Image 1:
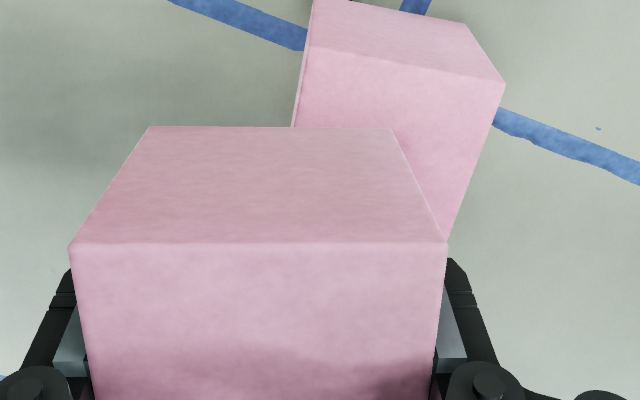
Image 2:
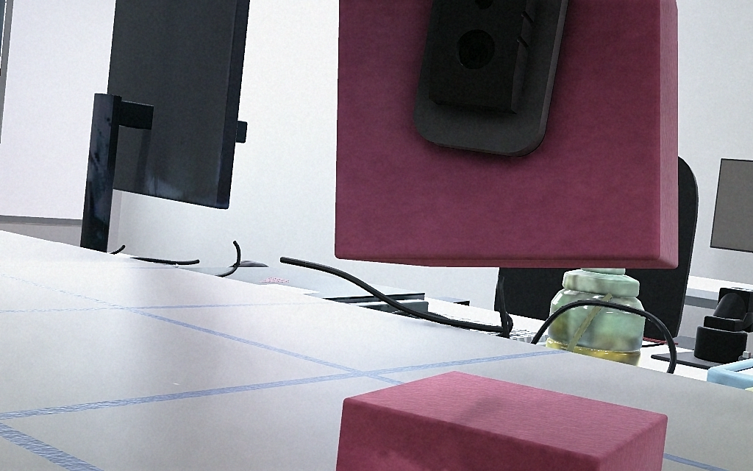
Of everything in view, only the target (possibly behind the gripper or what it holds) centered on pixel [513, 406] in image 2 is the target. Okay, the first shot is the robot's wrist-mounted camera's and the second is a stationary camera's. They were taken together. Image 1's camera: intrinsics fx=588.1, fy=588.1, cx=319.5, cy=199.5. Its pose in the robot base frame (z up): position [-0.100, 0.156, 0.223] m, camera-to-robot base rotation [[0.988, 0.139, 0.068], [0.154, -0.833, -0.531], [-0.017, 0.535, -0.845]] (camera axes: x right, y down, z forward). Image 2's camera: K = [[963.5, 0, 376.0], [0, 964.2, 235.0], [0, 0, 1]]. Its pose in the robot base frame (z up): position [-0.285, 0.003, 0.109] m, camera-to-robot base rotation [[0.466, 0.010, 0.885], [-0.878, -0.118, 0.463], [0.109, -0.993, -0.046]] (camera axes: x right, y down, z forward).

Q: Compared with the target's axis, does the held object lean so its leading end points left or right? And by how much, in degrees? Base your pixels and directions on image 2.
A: right, 6°
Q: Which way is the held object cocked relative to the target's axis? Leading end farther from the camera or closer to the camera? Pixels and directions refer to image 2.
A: closer
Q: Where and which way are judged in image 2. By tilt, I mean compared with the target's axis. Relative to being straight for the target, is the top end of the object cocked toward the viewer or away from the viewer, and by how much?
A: Away from the viewer, 5°
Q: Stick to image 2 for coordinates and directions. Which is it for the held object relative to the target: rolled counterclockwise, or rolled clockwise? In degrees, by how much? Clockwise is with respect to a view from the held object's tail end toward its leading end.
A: counterclockwise, 9°
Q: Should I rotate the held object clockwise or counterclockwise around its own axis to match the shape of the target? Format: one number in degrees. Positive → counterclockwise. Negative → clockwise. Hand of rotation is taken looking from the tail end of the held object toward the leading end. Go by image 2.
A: -9
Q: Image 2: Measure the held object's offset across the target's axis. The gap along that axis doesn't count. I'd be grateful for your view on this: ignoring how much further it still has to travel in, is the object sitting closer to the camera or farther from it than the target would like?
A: closer
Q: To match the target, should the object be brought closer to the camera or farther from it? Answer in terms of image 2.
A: Farther
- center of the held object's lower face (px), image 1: (272, 230)
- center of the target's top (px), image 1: (384, 155)
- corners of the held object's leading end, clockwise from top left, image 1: (147, 124), (391, 126), (376, 318), (168, 320)
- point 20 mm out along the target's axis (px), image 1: (389, 189)
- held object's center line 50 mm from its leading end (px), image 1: (265, 358)
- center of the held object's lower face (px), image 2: (521, 264)
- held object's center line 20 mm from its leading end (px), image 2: (522, 164)
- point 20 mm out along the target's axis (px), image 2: (523, 321)
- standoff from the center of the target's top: 35.1 mm
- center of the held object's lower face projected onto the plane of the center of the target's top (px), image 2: (501, 437)
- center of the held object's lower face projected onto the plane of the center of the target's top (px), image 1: (282, 165)
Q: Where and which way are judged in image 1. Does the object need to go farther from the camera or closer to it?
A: Closer to the camera, by 3.2 mm.
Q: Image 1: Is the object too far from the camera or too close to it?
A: Too far from the camera, by 3.2 mm.
